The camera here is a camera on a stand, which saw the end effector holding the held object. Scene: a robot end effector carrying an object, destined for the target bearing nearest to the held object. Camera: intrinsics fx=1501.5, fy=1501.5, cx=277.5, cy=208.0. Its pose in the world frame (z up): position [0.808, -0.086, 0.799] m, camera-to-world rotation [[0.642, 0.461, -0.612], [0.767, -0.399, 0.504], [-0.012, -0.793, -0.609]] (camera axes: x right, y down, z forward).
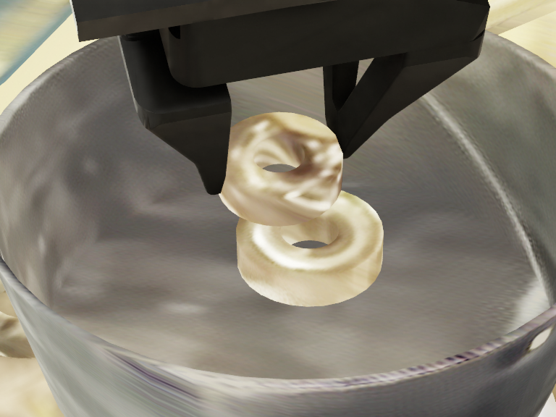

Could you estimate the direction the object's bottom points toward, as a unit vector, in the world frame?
[-0.10, 0.08, -0.99]
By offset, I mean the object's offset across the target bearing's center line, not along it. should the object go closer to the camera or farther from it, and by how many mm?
closer to the camera, 6 mm
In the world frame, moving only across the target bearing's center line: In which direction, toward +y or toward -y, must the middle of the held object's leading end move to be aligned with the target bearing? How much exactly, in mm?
2 mm +y
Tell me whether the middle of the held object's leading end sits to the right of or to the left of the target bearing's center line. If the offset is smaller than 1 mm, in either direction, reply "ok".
left
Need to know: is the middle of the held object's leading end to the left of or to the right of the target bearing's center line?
left
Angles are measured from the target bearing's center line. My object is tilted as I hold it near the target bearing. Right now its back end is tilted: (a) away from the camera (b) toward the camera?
b
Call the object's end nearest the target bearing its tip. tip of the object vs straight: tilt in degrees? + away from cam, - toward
+7°
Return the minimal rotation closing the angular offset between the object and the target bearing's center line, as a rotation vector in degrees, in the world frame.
[-5, -6, 0]
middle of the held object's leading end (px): (279, 181)
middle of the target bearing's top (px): (309, 230)
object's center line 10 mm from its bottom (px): (278, 154)
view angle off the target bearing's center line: 52°
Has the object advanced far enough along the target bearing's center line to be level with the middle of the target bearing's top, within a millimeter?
no
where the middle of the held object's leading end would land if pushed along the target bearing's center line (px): (279, 216)
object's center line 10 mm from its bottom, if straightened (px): (278, 151)
